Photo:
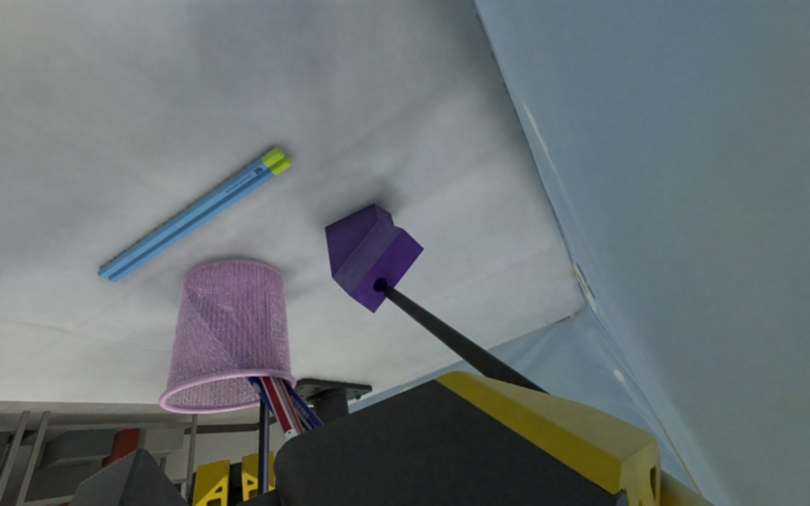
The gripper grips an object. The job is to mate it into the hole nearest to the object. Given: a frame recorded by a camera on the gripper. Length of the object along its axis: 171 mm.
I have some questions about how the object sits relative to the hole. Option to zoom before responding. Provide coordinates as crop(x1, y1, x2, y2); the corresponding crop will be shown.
crop(340, 240, 440, 340)
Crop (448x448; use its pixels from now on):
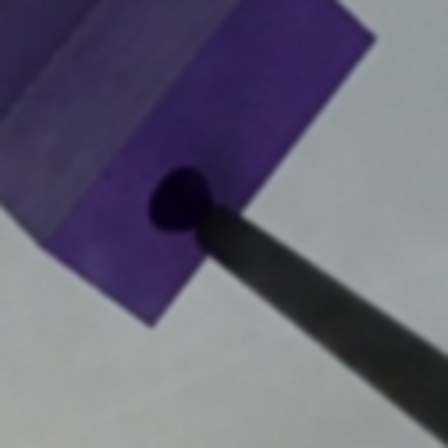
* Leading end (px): [218, 230]
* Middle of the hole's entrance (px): [181, 201]
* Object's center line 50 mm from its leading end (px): [362, 336]
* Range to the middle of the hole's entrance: 21.5 cm
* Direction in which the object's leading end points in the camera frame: [-0.36, -0.12, 0.93]
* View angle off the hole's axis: 29 deg
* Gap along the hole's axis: 4.9 mm
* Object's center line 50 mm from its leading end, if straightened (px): [403, 370]
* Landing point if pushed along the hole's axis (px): [204, 219]
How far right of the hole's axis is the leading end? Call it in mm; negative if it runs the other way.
3.5
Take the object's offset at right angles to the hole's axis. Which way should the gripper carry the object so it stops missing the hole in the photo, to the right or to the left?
It should carry it to the left.
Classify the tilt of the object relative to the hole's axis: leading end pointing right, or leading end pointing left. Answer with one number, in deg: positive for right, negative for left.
6
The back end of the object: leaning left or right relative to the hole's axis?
Left
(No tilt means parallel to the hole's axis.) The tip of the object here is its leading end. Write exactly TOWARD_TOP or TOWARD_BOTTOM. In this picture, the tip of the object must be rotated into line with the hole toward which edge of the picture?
TOWARD_TOP
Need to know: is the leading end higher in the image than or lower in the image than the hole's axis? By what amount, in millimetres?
Lower, 3.3 mm
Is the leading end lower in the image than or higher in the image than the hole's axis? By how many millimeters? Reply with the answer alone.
Lower, 3.3 mm
